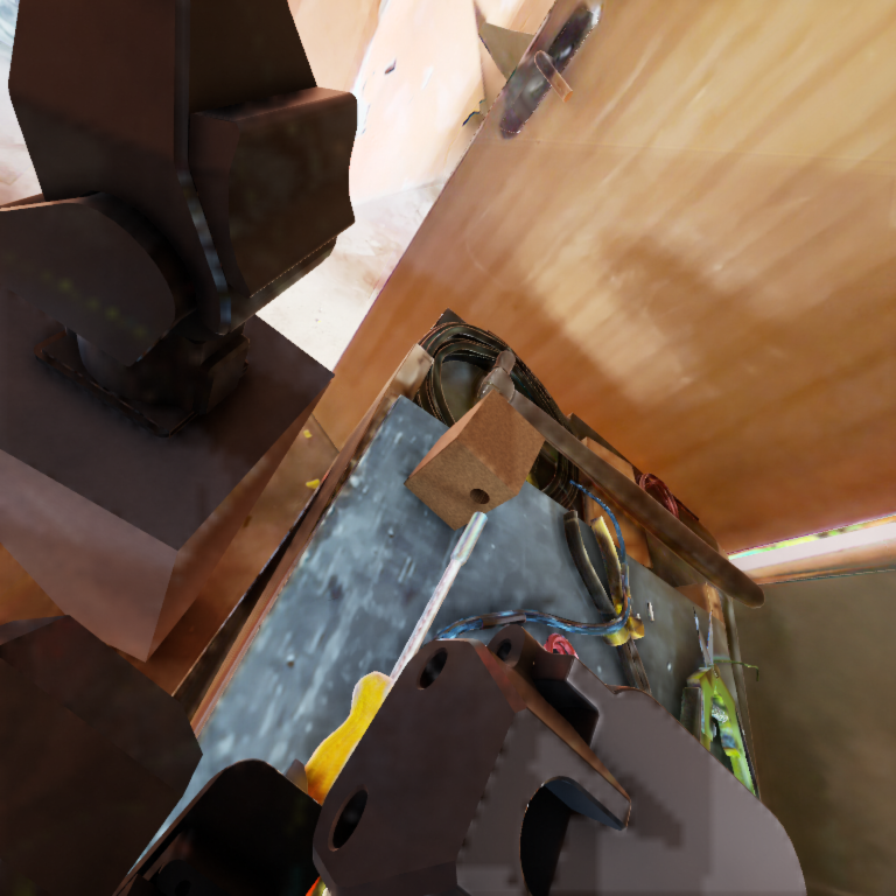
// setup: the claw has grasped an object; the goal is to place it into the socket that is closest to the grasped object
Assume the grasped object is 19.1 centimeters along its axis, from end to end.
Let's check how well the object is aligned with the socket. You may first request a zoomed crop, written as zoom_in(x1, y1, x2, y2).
zoom_in(420, 460, 540, 580)
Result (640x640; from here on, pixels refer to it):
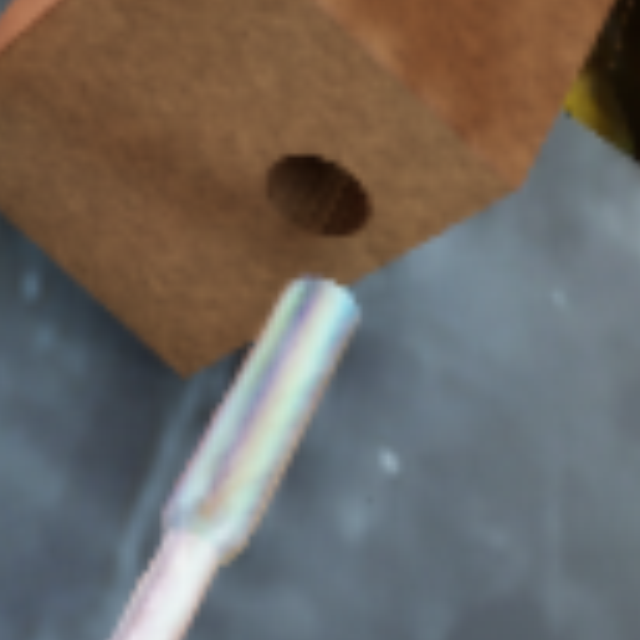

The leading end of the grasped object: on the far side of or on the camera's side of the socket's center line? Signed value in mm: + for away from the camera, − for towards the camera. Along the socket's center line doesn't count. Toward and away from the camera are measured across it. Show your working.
Leading end at (323, 302), socket at (317, 196)
Gap along the axis ≈ 7.1 mm
Pushed straight in, it lands at (348, 257)
Its miss has a component of 37.3 px away from the camera
Scale that way ≈ 5.82 px/mm
Offset = 37.3 / 5.82 = 6.4 mm
Answer: 6.4
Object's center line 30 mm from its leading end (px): (205, 513)
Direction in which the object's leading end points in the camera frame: [0.44, -0.58, 0.68]
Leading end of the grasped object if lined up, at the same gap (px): (291, 240)
